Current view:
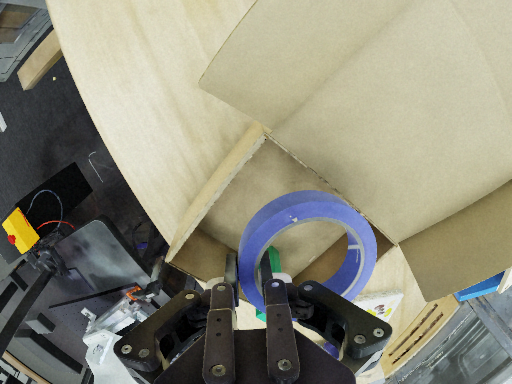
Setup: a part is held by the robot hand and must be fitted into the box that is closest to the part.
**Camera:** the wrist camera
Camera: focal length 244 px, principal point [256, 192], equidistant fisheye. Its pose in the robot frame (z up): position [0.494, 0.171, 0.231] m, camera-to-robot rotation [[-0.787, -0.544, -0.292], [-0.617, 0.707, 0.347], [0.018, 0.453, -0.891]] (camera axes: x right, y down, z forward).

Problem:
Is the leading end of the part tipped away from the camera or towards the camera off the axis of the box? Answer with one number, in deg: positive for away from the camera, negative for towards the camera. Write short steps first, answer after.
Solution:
If it were straight, the part would be seen about 43° from end-on
It's seen about 33° from end-on
Its rear end leans 43 - 33 = 10° towards the camera, so its leading end points away from the camera
So: 10

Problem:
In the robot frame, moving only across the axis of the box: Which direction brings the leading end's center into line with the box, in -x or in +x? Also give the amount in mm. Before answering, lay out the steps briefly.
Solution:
Move right ≈ -14.2 mm, along [-0.61, -0.79, 0.00]
Move away from the camera ≈ 17.2 mm, along [-0.79, 0.61, 0.00]
x: -14.2 × -0.61 + 17.2 × -0.79 = -4.9 mm
So: 4.9 mm -x

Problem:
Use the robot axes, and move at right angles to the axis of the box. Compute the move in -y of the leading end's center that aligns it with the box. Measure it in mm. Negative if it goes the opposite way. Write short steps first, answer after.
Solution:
Move right ≈ -14.2 mm, along [-0.61, -0.79, 0.00]
Move away from the camera ≈ 17.2 mm, along [-0.79, 0.61, 0.00]
y: -14.2 × -0.79 + 17.2 × 0.61 = 21.7 mm
So: -21.7

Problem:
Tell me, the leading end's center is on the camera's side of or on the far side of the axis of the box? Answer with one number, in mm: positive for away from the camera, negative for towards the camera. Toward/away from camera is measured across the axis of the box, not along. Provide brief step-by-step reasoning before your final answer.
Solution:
Leading end at [303, 252], box at [287, 258]
Gap along the axis ≈ 16.6 mm
Pushed straight in, it lands at [300, 239]
Its miss has a component of 14.7 px towards the camera
Scale that way ≈ 0.86 px/mm
Offset = 14.7 / 0.86 = 17.1 mm
So: -17.1

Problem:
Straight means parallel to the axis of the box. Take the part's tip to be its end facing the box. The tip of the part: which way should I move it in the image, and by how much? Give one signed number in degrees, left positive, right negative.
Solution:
-4°

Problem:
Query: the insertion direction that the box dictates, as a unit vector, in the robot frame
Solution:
[0.00, 0.00, -1.00]

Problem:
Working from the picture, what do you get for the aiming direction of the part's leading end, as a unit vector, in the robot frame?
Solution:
[-0.09, 0.17, -0.98]

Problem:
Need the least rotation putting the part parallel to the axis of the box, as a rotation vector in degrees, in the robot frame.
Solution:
[-10, -5, 0]

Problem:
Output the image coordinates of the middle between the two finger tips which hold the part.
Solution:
[248, 263]

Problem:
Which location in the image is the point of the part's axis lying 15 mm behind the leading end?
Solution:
[308, 262]

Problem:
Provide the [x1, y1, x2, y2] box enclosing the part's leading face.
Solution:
[238, 189, 362, 301]

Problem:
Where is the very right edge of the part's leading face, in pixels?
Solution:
[362, 234]

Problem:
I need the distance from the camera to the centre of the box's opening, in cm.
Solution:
22.0 cm

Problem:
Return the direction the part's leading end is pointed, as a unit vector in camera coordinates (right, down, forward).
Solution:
[-0.05, -0.27, 0.96]

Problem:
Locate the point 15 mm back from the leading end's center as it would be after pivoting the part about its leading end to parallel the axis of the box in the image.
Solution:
[307, 265]
